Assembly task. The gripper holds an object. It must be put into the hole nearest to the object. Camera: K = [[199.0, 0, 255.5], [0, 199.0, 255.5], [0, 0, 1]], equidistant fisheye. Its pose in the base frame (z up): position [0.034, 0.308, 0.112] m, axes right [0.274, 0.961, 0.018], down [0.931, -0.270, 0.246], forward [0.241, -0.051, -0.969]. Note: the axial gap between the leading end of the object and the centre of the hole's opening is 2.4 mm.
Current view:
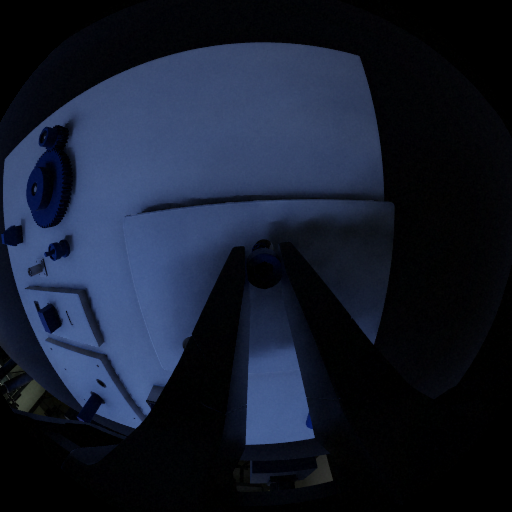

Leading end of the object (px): (260, 250)
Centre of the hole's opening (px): (263, 248)
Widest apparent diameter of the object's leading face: 18 px
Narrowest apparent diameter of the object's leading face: 17 px
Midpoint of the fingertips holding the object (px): (259, 253)
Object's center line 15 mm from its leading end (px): (262, 260)
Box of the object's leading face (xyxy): [251, 241, 269, 258]
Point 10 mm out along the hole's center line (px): (265, 253)
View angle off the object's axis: 15°
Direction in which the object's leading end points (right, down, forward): [-0.02, -0.28, 0.96]
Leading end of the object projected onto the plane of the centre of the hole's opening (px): (260, 249)
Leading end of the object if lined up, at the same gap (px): (264, 249)
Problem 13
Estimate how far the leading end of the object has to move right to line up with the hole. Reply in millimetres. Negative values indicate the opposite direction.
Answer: 1.7
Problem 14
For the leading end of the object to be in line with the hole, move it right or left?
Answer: Right
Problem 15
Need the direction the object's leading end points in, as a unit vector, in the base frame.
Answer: [-0.03, 0.00, -1.00]
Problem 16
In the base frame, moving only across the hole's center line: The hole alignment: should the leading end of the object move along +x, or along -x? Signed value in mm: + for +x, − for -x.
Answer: 0.2
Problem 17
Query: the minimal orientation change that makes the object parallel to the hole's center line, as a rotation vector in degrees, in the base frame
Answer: [0, -2, 0]
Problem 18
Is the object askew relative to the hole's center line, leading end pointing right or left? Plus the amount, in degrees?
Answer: 0°
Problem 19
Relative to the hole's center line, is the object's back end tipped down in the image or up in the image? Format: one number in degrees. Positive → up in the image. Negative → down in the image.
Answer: -2
